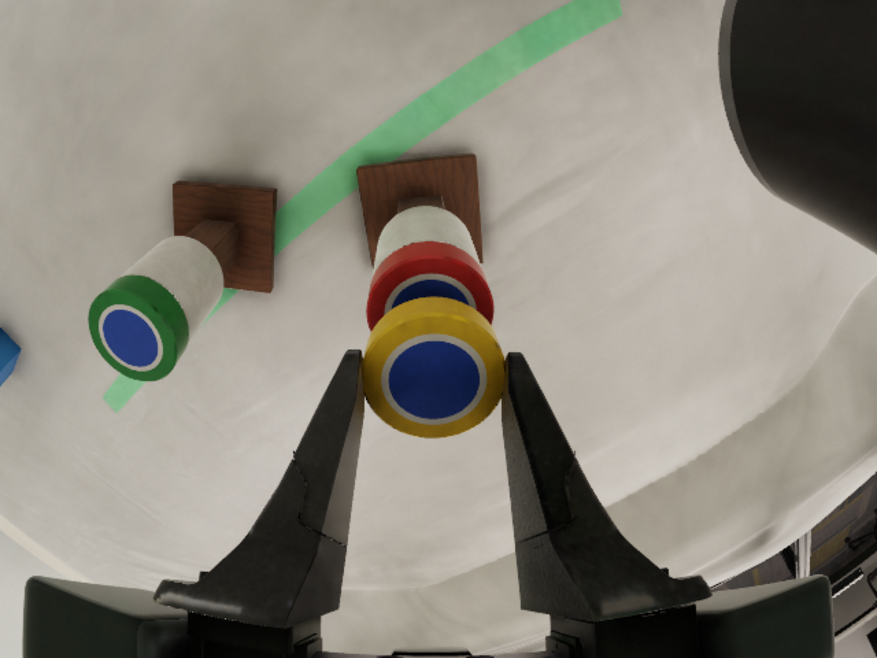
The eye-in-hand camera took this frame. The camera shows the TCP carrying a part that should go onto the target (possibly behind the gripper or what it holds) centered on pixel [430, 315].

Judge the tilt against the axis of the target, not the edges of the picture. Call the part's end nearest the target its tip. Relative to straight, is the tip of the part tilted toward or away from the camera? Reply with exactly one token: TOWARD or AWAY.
AWAY
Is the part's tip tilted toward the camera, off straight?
No.
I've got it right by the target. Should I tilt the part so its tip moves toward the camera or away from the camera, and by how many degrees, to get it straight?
Tip toward the camera, 7.4°
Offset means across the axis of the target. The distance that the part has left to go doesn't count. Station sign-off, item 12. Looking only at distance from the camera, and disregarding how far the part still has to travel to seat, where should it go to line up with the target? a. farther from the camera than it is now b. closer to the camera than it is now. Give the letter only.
b
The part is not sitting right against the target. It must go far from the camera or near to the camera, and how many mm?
Near to the camera, by 7.7 mm.
